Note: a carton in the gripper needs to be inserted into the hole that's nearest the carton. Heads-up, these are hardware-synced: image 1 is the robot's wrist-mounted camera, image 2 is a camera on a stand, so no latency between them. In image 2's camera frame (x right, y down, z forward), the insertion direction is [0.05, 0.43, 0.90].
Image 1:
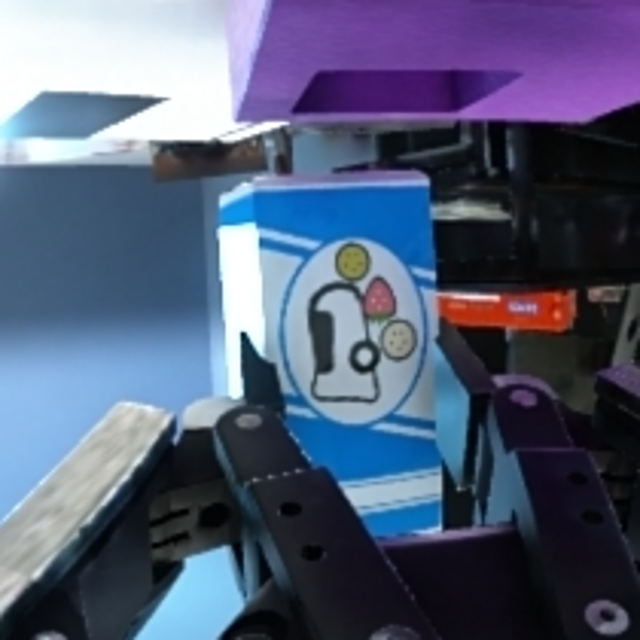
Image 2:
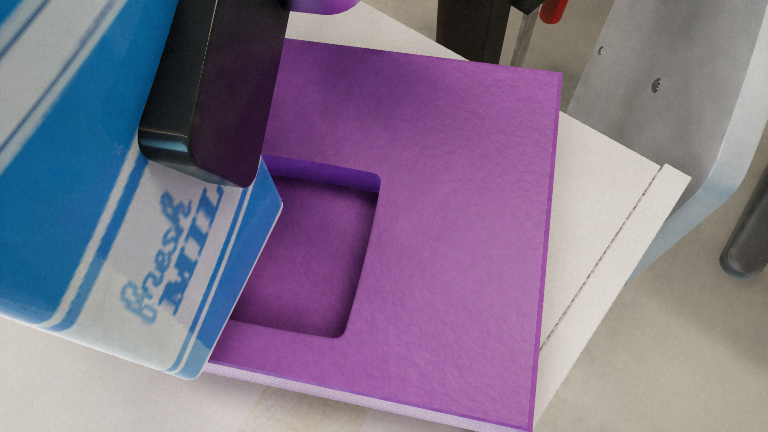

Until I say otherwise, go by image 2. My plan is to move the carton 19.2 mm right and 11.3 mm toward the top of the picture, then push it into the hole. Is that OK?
No. Roll the carton 8° counterclockwise, as seen from its back end. Then make that move, and guide it straight in.
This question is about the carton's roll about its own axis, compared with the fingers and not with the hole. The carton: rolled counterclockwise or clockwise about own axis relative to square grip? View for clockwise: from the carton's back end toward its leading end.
Clockwise
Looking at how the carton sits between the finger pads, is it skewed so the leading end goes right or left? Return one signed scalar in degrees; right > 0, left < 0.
-1
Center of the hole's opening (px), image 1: (399, 93)
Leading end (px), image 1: (316, 181)
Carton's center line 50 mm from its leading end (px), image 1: (330, 403)
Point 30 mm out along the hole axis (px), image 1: (409, 236)
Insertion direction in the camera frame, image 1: [-0.05, -1.00, -0.05]
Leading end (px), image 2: (163, 257)
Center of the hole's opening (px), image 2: (280, 236)
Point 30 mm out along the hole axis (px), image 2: (244, 173)
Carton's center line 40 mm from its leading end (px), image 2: (40, 153)
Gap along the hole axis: 16.6 mm
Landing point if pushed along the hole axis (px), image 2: (193, 283)
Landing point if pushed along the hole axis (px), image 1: (311, 109)
